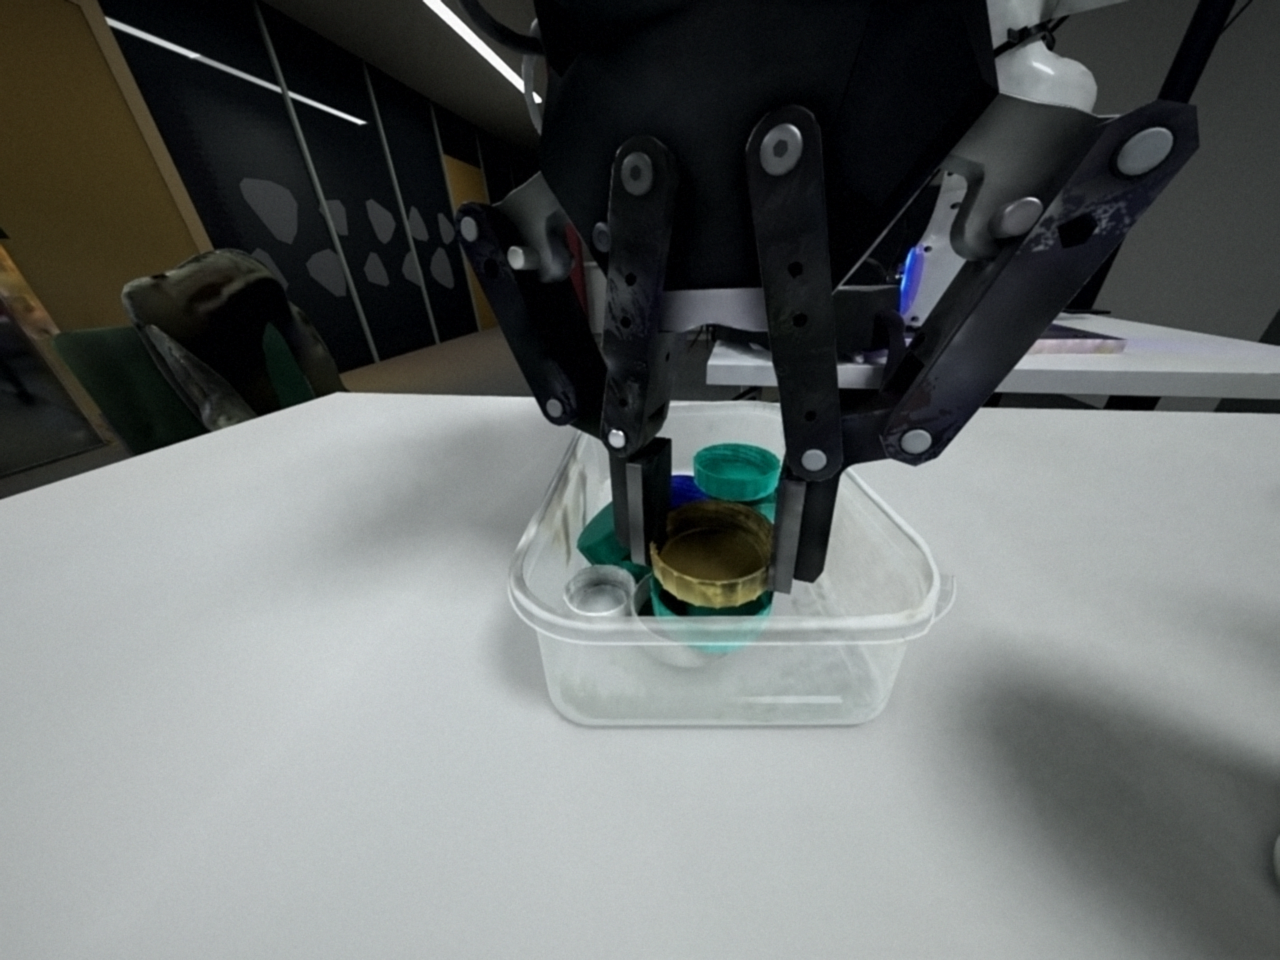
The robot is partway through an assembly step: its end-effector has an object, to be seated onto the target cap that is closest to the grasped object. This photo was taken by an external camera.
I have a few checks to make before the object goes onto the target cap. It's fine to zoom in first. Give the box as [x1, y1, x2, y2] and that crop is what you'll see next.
[640, 440, 880, 680]
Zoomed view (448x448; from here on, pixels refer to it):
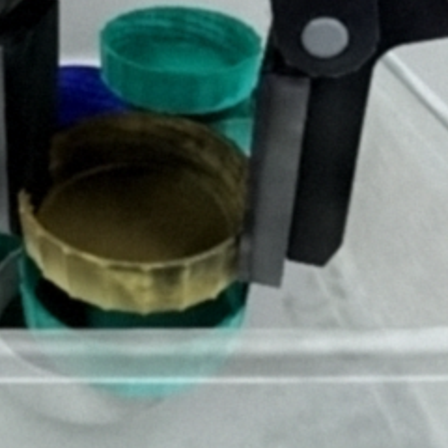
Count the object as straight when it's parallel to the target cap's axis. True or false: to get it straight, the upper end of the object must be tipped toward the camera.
False
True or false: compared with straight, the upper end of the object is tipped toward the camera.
True
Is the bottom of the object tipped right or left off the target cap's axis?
right
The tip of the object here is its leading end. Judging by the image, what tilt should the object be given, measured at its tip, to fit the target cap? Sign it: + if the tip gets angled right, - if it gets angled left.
-2°
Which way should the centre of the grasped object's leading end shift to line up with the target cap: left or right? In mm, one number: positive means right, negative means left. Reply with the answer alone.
0.0
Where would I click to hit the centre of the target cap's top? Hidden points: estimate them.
[133, 263]
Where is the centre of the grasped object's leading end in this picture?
[135, 227]
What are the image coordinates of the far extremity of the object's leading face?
[138, 156]
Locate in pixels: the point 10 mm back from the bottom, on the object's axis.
[136, 183]
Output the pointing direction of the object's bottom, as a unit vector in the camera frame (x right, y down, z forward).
[0.09, 0.85, 0.53]
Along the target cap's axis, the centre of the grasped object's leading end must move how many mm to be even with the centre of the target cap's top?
8.3 mm
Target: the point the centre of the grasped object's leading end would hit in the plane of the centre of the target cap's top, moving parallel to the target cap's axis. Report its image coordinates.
[133, 264]
